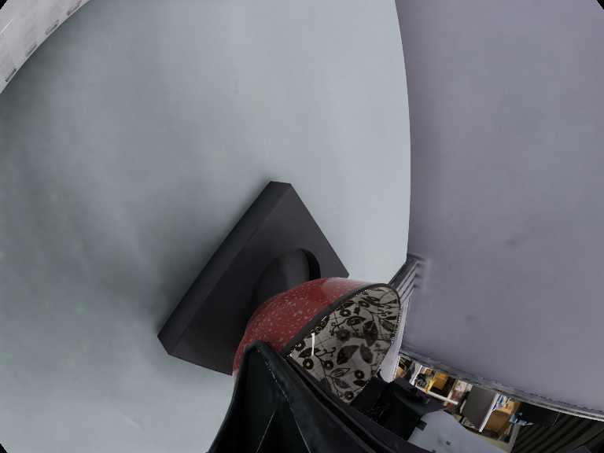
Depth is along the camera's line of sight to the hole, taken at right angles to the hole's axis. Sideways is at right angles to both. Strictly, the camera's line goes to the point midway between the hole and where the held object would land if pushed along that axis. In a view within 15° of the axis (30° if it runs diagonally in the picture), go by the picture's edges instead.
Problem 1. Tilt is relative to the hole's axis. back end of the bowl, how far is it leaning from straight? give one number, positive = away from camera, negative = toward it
-2°
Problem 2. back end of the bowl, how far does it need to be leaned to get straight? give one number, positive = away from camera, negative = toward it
+2°
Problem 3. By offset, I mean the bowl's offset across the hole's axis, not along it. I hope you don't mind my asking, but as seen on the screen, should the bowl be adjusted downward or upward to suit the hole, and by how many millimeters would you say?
Upward, 22 mm
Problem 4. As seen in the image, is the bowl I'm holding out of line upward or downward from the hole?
downward
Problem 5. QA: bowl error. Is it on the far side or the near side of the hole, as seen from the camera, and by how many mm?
Near side, 8 mm
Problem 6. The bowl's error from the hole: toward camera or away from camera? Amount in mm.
Toward camera, 8 mm.
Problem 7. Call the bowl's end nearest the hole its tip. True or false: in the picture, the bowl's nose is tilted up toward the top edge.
True
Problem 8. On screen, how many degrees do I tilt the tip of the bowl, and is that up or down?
8°, down
